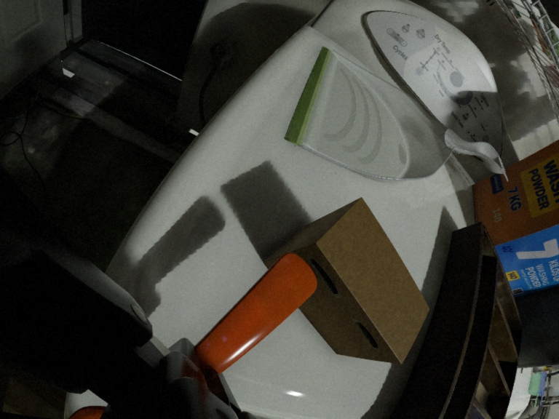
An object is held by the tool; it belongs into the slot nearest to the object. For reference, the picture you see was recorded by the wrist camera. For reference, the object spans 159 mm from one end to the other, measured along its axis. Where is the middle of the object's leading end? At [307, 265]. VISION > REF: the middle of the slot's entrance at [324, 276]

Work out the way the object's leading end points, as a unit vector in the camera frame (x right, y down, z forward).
[0.69, -0.57, 0.45]
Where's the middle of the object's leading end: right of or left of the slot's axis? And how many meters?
0.0099 m left
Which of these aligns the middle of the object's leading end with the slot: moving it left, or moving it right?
Right
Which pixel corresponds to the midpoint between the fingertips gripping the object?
[186, 371]
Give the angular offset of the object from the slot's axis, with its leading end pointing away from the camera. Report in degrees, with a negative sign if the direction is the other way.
-8
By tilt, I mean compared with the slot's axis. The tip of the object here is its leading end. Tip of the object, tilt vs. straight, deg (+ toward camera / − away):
8°
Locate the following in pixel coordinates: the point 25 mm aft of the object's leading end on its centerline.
[268, 303]
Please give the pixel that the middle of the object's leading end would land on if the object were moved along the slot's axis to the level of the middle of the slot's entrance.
[317, 254]
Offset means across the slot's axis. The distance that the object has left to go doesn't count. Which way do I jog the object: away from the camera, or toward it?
away
